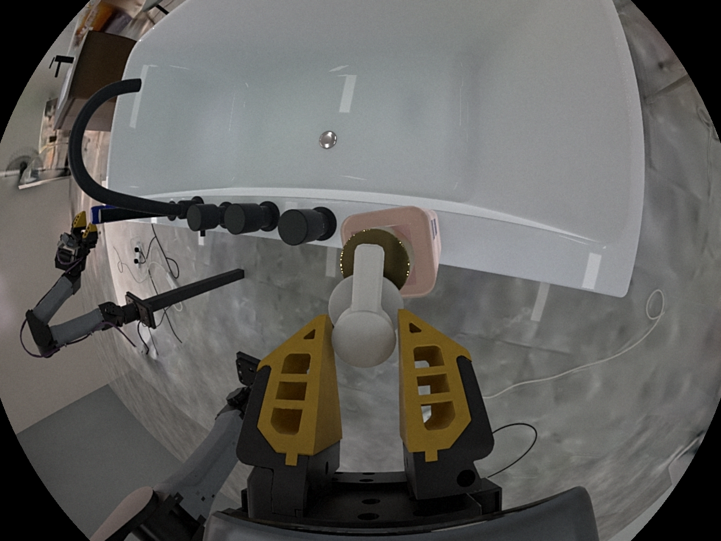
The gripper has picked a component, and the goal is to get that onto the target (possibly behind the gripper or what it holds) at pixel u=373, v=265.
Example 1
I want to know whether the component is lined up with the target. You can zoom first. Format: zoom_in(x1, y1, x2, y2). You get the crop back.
zoom_in(230, 140, 480, 390)
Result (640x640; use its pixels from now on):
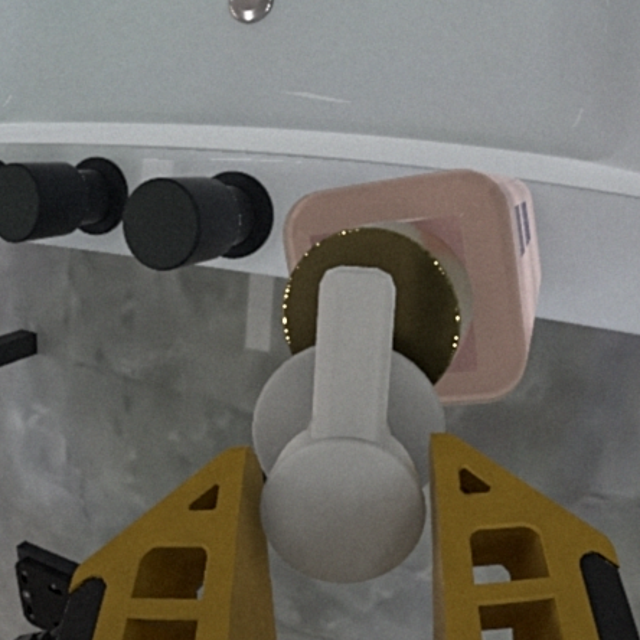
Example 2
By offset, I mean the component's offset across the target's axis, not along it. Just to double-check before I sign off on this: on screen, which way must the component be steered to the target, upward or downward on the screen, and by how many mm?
Upward, 23.4 mm
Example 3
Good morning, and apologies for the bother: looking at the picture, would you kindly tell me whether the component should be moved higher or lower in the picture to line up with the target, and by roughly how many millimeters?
Higher, by 23.4 mm
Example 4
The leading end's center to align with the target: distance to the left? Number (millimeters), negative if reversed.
-1.5
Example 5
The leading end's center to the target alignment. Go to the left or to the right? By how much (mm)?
Right, 1.5 mm
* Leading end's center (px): (348, 432)
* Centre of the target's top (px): (367, 320)
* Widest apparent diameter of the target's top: 186 px
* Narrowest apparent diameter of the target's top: 174 px
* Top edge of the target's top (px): (367, 226)
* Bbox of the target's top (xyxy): [280, 226, 460, 409]
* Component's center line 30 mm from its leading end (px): (344, 495)
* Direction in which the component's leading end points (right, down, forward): [0.05, -0.23, 0.97]
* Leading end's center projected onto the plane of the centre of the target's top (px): (359, 420)
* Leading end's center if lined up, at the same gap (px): (356, 328)
